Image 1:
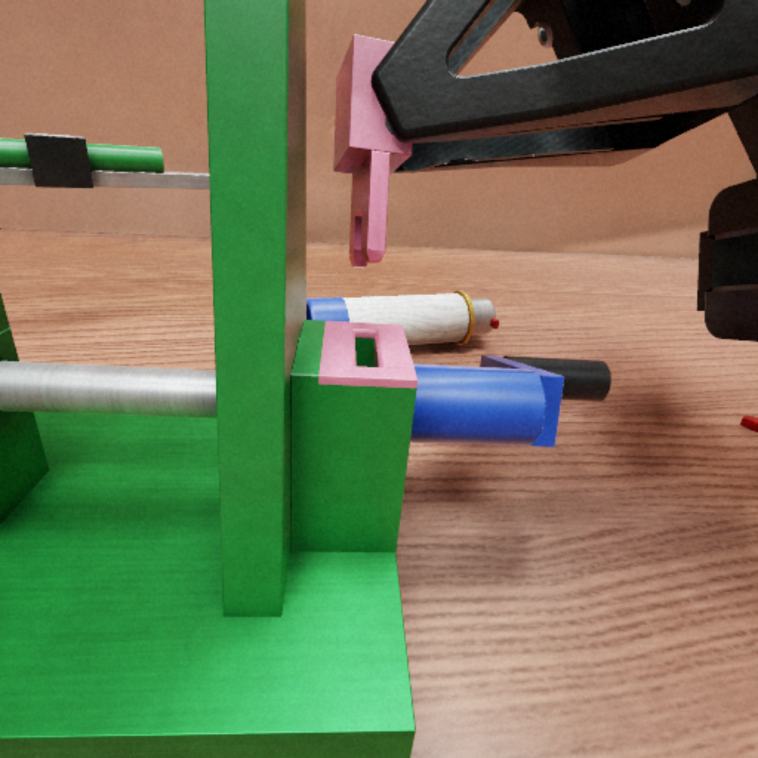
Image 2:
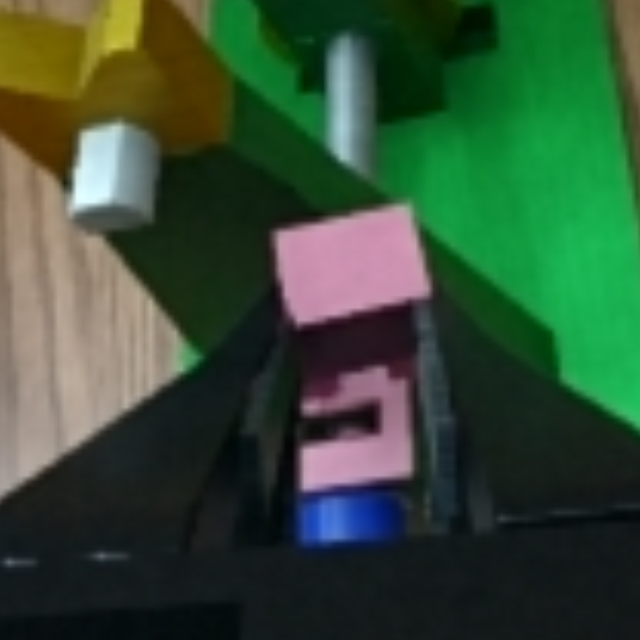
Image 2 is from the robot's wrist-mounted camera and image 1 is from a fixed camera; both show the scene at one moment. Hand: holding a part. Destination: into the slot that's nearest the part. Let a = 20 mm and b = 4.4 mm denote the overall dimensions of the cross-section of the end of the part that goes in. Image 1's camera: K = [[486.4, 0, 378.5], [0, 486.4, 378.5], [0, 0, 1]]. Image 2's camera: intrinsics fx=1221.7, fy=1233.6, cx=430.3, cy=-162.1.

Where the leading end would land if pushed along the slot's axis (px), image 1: [361, 326]
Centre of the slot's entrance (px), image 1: [366, 346]

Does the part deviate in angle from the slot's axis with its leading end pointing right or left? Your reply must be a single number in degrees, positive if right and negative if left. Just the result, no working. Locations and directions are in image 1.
+1.3

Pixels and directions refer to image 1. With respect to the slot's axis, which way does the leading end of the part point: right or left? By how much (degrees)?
Right, 1.3 degrees
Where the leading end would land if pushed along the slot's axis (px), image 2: [394, 409]
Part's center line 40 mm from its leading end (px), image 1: [373, 86]
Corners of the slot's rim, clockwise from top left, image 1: [353, 329], [376, 330], [381, 366], [354, 365]
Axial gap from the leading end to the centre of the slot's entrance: 15.5 mm

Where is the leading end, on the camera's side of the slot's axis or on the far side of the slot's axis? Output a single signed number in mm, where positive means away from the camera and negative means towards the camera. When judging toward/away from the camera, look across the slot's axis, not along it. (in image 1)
+13.2
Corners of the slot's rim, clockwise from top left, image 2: [271, 418], [379, 400], [380, 433], [270, 451]
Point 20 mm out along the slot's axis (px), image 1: [372, 259]

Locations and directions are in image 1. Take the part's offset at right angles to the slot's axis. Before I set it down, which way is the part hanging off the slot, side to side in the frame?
Left

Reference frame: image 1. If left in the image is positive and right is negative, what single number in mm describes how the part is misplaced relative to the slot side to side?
+1.5 mm
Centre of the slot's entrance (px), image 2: [324, 425]

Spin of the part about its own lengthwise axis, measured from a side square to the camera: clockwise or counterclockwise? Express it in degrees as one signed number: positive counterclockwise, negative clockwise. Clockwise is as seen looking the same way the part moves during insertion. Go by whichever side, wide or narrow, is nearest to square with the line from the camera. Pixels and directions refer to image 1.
+13.1
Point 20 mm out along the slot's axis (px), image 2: [279, 389]
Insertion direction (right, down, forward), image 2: [0.31, 0.63, 0.71]

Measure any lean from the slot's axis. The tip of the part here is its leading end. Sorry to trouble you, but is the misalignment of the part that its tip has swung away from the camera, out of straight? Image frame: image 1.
No

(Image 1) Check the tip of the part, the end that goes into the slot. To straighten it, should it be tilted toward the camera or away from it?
Away from it

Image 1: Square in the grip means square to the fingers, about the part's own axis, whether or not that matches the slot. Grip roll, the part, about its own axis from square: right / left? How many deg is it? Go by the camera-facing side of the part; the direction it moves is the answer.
Right, 9.2 degrees
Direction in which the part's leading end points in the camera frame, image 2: [0.00, 0.69, 0.73]
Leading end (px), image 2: [363, 380]
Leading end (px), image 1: [365, 265]

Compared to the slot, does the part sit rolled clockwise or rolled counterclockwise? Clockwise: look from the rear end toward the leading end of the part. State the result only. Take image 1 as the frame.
Counterclockwise

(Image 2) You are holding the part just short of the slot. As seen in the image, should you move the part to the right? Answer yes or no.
No
